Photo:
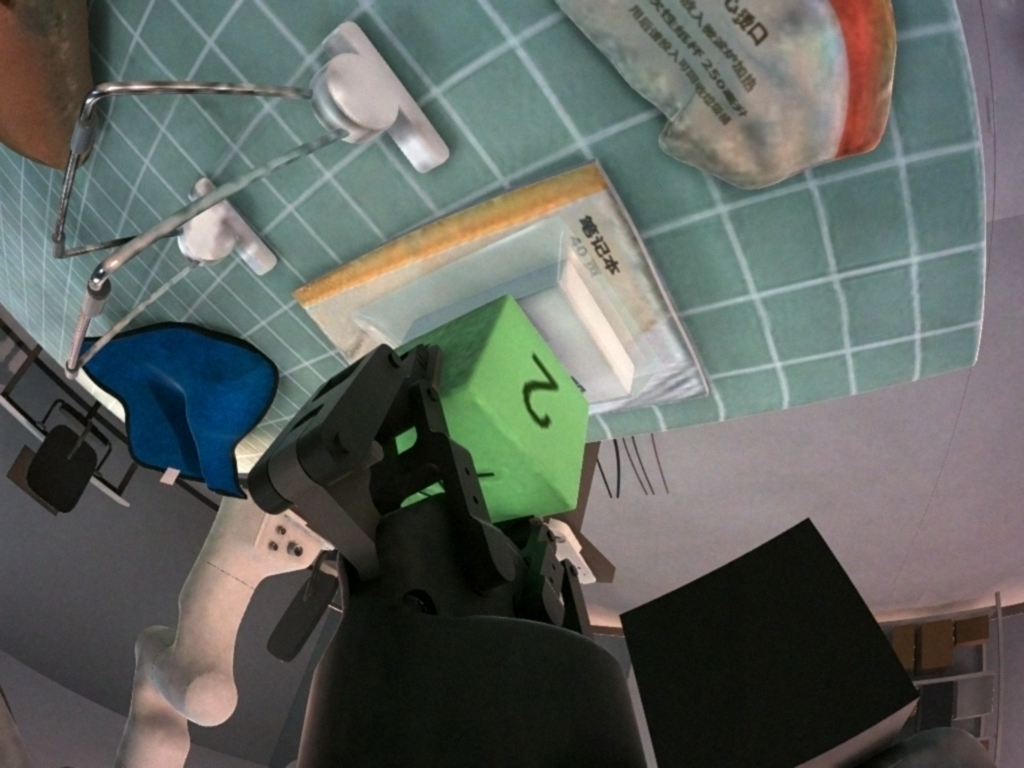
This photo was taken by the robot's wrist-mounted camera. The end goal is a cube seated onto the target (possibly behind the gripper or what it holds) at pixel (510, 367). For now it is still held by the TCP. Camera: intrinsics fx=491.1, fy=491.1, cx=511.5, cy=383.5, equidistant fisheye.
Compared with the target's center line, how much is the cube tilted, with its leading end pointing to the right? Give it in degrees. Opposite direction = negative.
-1
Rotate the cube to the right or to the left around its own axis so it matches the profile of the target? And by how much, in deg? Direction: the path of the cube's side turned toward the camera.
Left, 1 degree
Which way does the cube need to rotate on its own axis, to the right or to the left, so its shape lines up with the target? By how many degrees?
Left, 1 degree
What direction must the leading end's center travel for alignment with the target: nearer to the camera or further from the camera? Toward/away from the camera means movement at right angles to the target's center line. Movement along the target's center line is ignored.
Further
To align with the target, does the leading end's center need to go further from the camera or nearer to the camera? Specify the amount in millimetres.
Further, 6 mm
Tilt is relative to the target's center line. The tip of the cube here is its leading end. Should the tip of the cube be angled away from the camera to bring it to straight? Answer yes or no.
no
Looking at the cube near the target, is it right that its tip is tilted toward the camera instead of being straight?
No
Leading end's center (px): [488, 376]
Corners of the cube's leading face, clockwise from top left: [389, 350], [516, 288], [590, 404], [466, 444]
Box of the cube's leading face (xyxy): [389, 288, 590, 444]
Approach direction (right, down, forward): [0.28, -0.76, 0.59]
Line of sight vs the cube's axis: 40 degrees
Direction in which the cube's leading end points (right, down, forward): [0.20, -0.61, 0.77]
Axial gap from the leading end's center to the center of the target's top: 15 mm
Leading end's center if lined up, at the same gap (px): [501, 390]
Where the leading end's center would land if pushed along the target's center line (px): [497, 353]
